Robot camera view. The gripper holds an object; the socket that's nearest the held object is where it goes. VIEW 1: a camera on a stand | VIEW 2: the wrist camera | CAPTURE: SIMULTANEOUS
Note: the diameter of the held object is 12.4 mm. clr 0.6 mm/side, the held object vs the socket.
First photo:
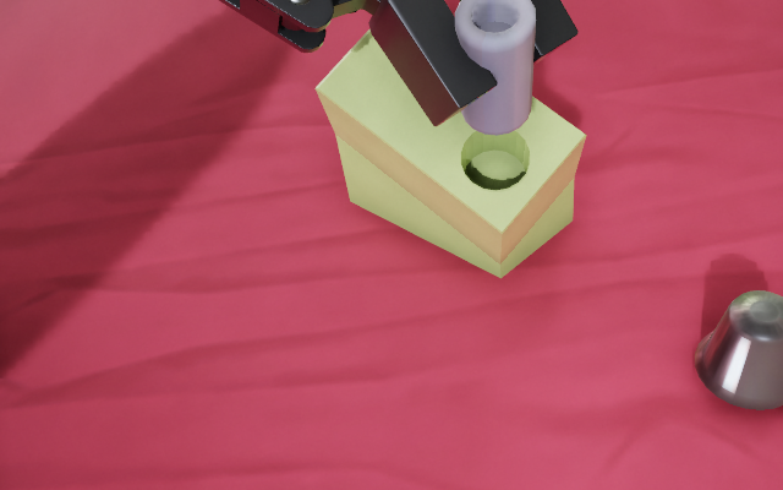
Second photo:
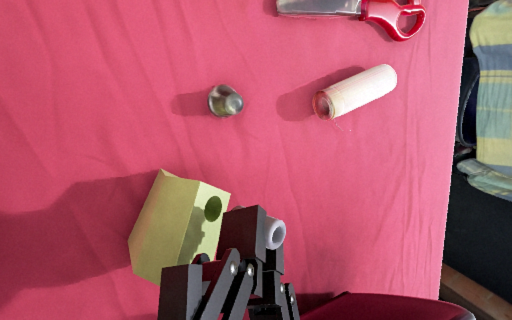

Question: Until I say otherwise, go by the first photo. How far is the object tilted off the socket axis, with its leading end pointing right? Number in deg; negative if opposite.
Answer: +1
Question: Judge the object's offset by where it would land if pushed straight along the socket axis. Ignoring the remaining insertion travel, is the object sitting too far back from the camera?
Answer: Yes.
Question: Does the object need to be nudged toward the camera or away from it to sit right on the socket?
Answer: Toward it
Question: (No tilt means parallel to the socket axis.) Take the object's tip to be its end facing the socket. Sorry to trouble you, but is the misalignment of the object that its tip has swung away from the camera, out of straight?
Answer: No
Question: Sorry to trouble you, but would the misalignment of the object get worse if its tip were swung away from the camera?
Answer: No
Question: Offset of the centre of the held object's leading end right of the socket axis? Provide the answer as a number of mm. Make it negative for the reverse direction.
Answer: 0
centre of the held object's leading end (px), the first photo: (496, 108)
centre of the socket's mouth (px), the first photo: (495, 157)
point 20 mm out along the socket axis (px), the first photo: (496, 115)
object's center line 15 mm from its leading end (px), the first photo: (495, 54)
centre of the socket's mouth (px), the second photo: (213, 208)
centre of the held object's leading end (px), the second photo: (236, 217)
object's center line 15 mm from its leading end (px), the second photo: (259, 227)
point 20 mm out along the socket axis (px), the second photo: (245, 215)
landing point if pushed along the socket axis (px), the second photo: (209, 211)
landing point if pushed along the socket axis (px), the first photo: (495, 142)
